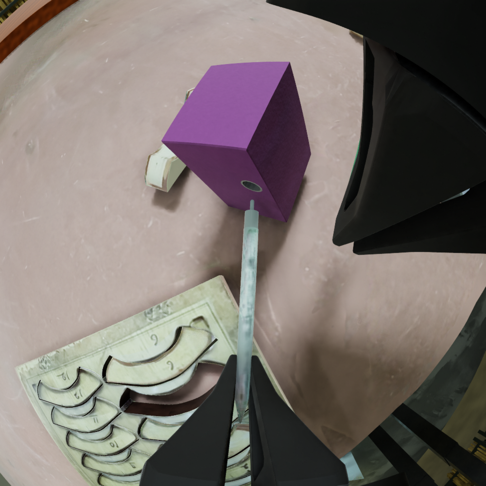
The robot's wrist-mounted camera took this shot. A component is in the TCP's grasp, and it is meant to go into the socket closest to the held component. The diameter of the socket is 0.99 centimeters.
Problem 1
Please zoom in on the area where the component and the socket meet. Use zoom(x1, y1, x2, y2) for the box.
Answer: zoom(190, 150, 300, 260)
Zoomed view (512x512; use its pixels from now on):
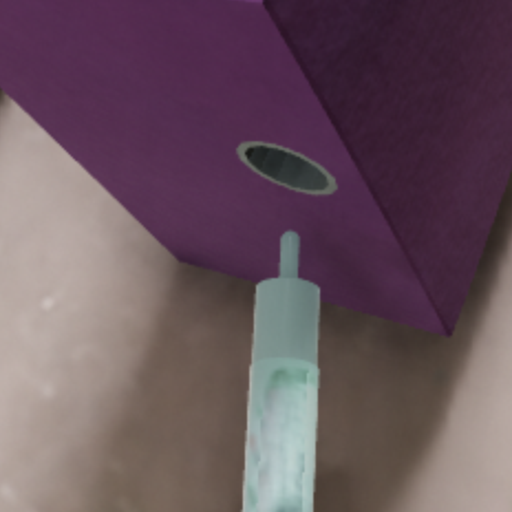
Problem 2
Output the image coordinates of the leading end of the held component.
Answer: (290, 231)
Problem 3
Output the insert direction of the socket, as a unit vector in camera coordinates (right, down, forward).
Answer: [0.37, -0.92, 0.12]
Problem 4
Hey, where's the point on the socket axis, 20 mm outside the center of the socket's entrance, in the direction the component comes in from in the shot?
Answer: (217, 333)
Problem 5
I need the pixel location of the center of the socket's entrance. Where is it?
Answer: (286, 168)
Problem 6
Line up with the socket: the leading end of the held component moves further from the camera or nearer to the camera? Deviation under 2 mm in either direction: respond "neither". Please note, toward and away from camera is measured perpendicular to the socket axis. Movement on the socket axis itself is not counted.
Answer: nearer
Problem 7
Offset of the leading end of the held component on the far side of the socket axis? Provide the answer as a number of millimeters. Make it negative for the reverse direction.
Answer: 7.9
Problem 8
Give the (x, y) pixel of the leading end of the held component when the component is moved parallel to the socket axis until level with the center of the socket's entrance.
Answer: (303, 200)
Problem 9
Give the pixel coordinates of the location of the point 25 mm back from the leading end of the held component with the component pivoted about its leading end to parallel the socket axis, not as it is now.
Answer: (208, 430)
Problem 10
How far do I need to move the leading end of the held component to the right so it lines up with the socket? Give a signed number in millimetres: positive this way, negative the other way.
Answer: -3.1
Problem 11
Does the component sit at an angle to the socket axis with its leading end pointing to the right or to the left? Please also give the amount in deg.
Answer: left, 18 degrees
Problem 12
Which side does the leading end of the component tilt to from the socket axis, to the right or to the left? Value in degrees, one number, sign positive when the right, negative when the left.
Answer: -18
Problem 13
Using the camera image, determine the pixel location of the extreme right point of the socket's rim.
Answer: (328, 186)
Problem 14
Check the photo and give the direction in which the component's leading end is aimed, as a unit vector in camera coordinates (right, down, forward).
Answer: [0.05, -0.97, 0.23]
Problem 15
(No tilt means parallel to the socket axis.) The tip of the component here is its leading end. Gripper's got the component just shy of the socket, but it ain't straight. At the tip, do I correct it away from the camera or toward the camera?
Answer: Toward
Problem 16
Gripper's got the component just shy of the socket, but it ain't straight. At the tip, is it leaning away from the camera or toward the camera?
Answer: Away
